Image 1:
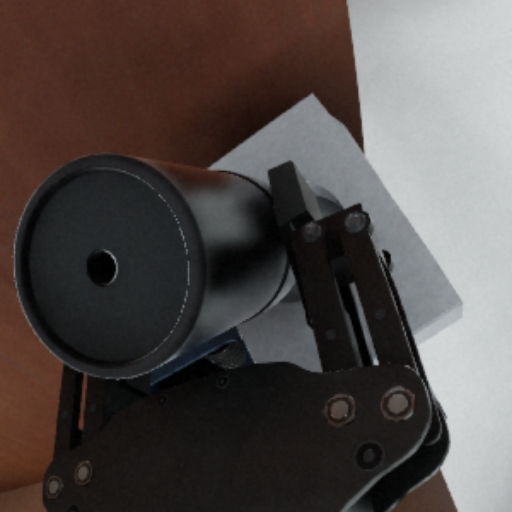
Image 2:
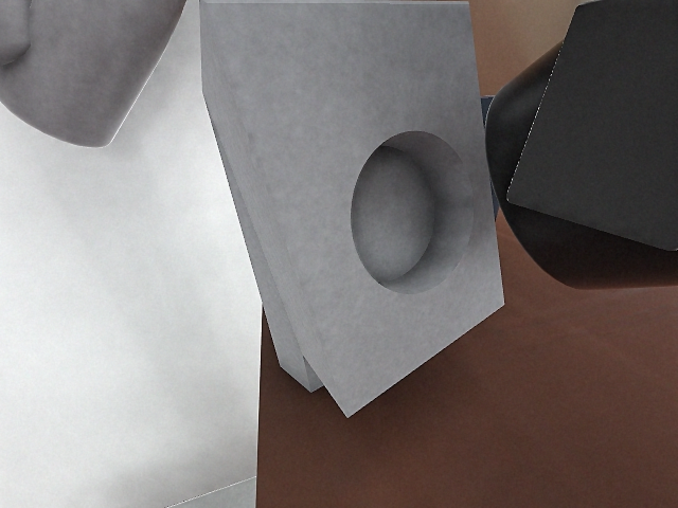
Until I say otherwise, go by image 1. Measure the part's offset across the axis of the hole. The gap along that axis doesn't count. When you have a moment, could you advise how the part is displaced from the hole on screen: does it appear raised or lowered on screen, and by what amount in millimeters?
Lowered, 8.4 mm
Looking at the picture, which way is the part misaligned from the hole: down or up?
Down
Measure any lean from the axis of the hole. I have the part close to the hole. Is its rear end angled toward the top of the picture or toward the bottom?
Bottom
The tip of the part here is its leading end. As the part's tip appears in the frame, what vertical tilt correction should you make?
Tip tilted down
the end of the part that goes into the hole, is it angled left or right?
left
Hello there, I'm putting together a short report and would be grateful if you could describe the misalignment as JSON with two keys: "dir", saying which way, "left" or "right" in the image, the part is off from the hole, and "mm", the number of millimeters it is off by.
{"dir": "left", "mm": 8.4}
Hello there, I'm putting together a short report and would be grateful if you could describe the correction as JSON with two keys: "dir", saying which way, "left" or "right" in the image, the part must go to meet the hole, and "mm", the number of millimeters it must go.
{"dir": "right", "mm": 8.4}
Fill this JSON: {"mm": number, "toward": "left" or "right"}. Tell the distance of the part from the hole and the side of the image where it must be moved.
{"mm": 8.4, "toward": "right"}
